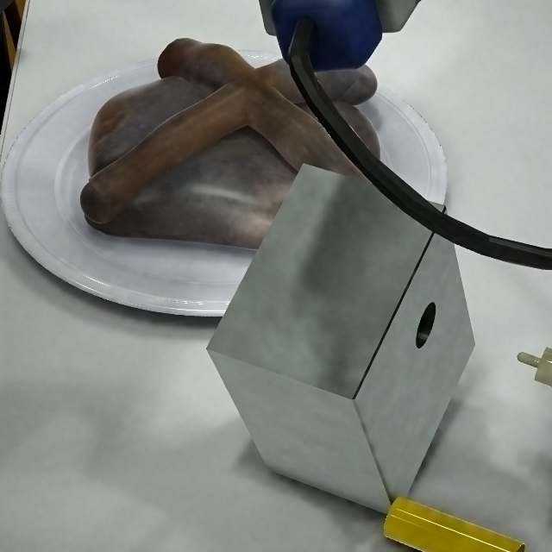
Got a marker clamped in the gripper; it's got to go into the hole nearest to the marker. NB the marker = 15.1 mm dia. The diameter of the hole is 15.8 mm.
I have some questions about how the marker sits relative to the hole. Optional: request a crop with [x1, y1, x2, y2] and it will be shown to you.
[352, 240, 552, 440]
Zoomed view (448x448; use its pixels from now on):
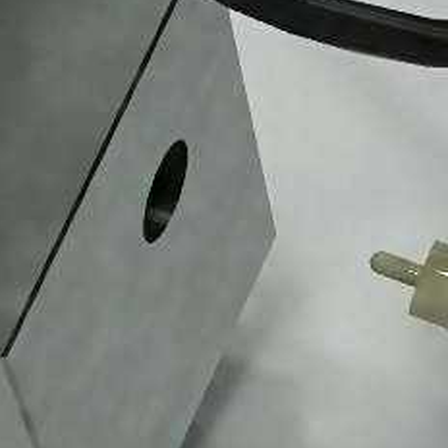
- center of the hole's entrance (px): (165, 191)
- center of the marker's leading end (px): (370, 258)
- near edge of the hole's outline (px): (150, 186)
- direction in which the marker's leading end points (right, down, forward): [-0.91, -0.34, 0.24]
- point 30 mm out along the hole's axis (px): (358, 254)
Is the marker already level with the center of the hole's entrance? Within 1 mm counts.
no
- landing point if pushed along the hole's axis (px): (167, 192)
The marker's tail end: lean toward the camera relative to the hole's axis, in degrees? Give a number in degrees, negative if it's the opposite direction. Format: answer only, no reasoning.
-8
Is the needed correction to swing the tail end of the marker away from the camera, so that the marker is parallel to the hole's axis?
no
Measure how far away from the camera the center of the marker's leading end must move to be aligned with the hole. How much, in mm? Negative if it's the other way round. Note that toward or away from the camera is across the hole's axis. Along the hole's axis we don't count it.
-0.8
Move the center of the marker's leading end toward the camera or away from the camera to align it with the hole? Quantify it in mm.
toward, 0.8 mm
